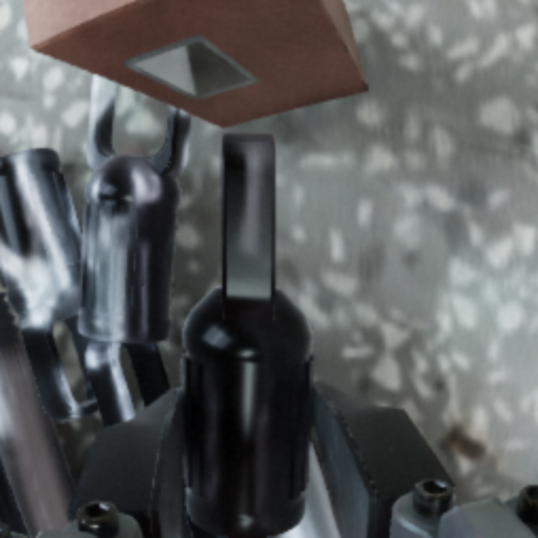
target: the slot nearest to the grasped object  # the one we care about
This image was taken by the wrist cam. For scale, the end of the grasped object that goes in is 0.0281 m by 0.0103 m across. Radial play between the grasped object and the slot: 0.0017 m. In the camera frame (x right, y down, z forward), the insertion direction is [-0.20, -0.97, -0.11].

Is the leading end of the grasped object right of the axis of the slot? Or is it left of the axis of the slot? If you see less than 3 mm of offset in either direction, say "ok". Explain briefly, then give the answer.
Leading end at (247, 137), slot at (197, 72)
Gap along the axis ≈ 15.5 mm
Pushed straight in, it lands at (231, 67)
Its miss has a component of 34.6 px right
Scale that way ≈ 4.86 px/mm
Offset = 34.6 / 4.86 = 7.1 mm
Answer: Right

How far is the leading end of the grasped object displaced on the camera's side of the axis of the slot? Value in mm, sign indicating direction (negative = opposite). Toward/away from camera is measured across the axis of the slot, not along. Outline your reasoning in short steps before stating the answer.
Leading end at (247, 137), slot at (197, 72)
Gap along the axis ≈ 15.5 mm
Pushed straight in, it lands at (231, 67)
Its miss has a component of 2.9 px away from the camera
Scale that way ≈ 1.53 px/mm
Offset = 2.9 / 1.53 = 1.9 mm
Answer: -1.9

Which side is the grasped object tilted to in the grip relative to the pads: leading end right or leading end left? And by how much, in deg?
Right, 5 degrees

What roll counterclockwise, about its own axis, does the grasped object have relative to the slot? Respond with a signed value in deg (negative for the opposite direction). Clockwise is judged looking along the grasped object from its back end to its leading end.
-18

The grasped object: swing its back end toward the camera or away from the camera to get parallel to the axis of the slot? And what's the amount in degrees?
Toward, 5 degrees

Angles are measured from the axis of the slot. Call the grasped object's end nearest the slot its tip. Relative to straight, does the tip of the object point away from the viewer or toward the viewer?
toward

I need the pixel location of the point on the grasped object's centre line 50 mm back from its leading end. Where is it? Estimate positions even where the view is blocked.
(242, 376)

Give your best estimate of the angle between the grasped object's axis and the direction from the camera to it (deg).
83 degrees

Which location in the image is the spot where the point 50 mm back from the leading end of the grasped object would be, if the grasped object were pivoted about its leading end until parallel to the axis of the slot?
(296, 376)

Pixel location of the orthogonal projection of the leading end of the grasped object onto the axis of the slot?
(212, 142)
